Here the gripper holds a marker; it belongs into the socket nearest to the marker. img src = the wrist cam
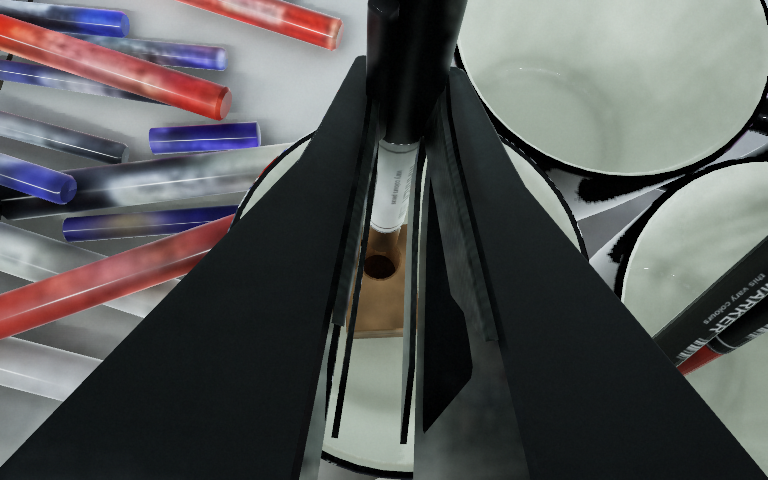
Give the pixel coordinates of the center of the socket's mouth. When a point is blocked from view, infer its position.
[379, 259]

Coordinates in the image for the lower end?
[382, 237]

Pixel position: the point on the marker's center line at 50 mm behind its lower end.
[389, 190]

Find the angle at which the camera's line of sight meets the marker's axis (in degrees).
14°

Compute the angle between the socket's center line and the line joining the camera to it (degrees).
12°

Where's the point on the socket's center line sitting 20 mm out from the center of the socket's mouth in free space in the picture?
[381, 245]

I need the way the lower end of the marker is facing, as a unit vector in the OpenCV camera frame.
[-0.04, 0.24, 0.97]

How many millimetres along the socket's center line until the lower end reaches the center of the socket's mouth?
Hard to tell from nearly end-on: probably 0 to 14 mm. A look from the side would settle it.

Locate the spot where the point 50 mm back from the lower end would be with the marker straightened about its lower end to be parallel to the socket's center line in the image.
[389, 190]

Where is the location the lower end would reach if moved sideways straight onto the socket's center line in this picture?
[380, 257]

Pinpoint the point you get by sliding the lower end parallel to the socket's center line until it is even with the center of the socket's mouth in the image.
[382, 239]

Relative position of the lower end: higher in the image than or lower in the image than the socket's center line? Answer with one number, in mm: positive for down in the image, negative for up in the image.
-6.8

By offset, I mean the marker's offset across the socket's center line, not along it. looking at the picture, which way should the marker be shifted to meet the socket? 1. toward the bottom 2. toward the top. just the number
1

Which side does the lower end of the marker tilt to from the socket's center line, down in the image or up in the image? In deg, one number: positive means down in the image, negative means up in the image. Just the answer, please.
0
